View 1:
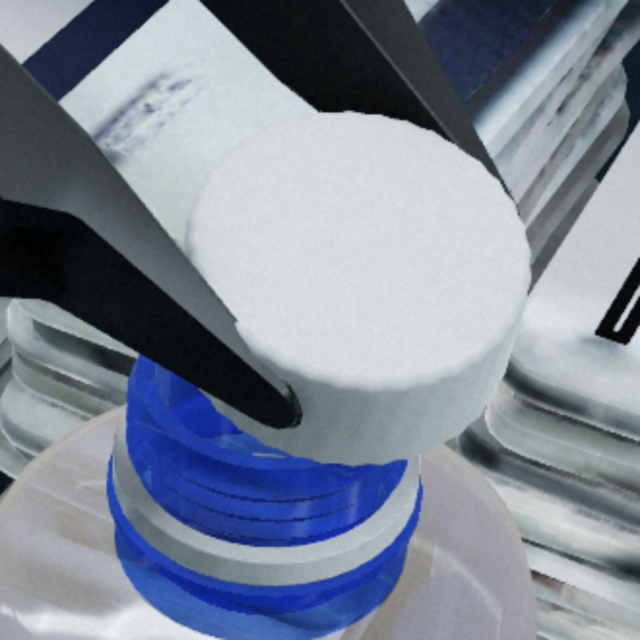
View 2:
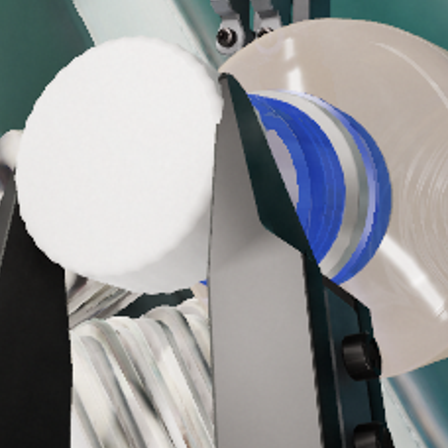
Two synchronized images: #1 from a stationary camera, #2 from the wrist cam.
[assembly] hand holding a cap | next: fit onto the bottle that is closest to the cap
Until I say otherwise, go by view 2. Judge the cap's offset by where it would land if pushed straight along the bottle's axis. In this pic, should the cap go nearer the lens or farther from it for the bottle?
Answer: Nearer
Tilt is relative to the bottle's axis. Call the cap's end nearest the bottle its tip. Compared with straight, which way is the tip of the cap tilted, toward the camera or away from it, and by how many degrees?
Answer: Away from the camera, 3°
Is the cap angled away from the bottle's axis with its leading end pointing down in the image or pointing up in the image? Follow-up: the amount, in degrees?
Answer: Down, 13°
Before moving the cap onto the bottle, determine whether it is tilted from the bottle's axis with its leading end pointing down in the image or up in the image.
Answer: Down
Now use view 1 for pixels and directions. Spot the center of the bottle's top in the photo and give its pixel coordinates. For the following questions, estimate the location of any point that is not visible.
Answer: (273, 372)
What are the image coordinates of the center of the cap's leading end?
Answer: (342, 325)
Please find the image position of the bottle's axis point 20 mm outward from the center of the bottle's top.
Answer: (284, 232)
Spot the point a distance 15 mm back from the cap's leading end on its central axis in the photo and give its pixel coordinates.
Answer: (361, 241)
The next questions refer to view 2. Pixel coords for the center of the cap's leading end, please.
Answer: (163, 176)
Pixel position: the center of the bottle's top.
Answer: (221, 191)
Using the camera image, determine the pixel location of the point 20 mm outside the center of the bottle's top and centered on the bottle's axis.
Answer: (145, 188)
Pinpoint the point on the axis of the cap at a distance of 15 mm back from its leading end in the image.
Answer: (110, 150)
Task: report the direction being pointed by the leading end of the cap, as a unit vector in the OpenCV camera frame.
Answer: [0.58, 0.31, 0.76]
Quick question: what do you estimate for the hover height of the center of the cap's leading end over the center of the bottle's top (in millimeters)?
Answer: 5.9 mm
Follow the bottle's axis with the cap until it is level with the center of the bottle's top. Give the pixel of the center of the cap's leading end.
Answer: (184, 178)
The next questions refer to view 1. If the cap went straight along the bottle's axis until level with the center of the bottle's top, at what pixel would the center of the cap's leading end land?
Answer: (337, 364)
